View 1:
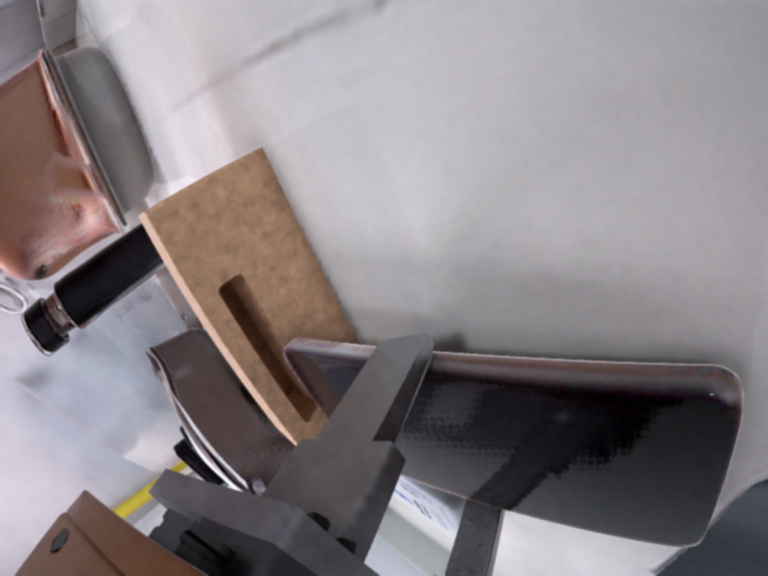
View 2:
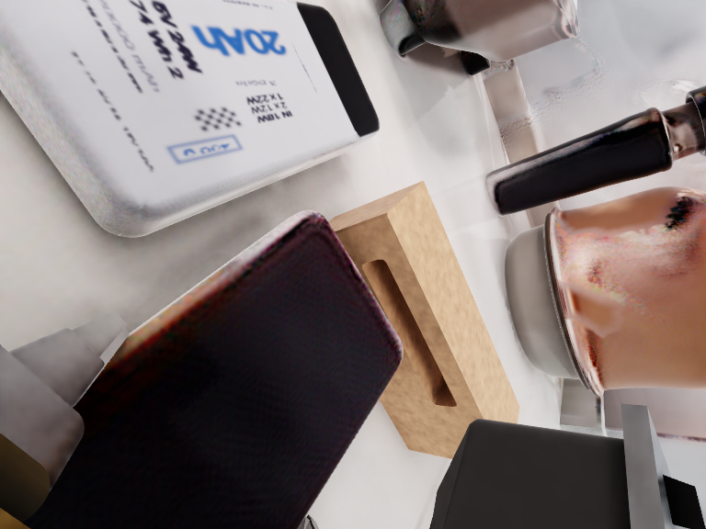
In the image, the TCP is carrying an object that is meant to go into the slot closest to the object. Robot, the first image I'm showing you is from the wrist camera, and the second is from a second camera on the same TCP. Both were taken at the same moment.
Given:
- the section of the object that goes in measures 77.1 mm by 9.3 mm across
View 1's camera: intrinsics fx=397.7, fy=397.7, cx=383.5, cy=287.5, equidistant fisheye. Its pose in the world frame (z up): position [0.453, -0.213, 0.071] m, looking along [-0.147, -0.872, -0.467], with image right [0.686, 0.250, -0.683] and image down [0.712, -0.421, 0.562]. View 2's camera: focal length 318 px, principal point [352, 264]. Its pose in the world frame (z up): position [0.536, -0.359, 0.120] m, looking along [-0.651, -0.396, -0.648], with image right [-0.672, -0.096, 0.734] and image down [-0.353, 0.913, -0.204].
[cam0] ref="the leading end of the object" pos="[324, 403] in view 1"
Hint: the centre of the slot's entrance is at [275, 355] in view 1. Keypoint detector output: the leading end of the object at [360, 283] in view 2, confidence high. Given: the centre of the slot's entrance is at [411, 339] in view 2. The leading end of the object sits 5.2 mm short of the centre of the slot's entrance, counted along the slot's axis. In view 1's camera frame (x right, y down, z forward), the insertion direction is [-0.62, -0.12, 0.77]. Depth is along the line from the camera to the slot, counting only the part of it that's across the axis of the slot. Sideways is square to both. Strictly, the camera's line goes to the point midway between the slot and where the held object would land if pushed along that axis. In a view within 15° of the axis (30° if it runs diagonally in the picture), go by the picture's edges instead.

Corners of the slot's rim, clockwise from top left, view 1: [216, 288], [241, 271], [325, 408], [306, 424]
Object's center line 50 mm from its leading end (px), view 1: [399, 425]
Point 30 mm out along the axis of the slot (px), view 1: [306, 376]
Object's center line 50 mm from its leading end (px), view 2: [274, 379]
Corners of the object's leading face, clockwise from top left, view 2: [310, 215], [322, 209], [405, 344], [391, 342]
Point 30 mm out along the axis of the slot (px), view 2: [382, 392]
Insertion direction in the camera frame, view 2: [0.50, -0.49, 0.72]
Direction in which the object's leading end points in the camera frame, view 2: [0.57, -0.58, 0.58]
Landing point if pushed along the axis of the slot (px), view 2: [366, 276]
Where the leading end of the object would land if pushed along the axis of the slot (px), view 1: [319, 399]

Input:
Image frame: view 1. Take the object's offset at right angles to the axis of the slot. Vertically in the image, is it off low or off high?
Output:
Low

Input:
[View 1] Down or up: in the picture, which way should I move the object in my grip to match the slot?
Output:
up

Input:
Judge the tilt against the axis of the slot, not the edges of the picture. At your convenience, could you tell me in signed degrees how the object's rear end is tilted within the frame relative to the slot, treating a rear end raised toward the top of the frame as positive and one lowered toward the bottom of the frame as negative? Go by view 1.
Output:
+10°

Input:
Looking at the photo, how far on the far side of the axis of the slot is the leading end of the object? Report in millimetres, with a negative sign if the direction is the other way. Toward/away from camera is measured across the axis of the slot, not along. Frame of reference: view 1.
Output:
+34.1

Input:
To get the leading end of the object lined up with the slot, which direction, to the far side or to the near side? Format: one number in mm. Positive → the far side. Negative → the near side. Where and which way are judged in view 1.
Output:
-34.1

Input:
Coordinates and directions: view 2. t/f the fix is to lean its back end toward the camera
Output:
true
